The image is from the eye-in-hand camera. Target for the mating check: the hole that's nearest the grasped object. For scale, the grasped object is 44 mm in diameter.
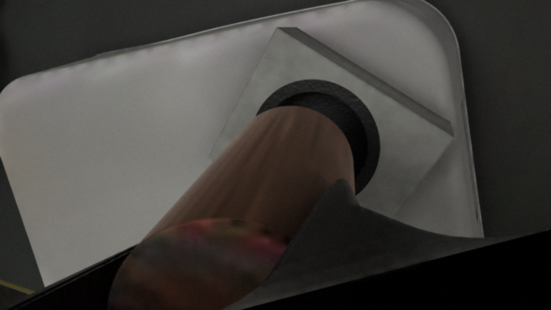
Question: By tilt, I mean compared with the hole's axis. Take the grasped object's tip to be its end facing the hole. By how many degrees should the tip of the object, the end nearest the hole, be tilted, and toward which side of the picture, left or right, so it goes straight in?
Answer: 9° to the right
